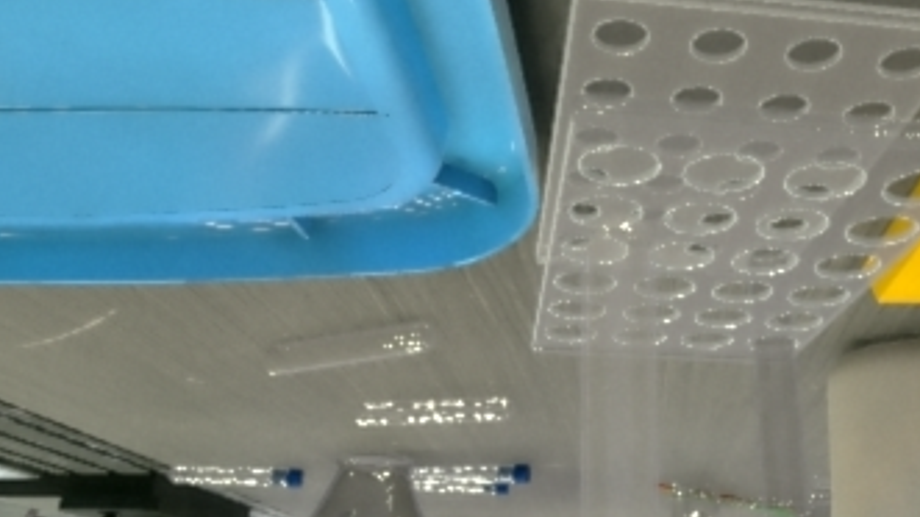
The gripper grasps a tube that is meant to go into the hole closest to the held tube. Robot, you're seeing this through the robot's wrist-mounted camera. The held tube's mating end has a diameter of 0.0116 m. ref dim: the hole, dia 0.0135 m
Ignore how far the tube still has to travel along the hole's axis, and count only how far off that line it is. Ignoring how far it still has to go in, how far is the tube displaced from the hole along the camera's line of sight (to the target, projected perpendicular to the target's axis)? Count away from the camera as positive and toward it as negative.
-6.5 mm
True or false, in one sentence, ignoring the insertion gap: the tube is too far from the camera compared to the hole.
False, it is not too far from the camera.
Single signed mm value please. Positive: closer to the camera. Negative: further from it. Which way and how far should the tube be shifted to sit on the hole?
-6.5
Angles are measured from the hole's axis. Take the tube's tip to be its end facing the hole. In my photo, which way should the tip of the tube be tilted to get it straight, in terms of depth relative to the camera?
Away from the camera
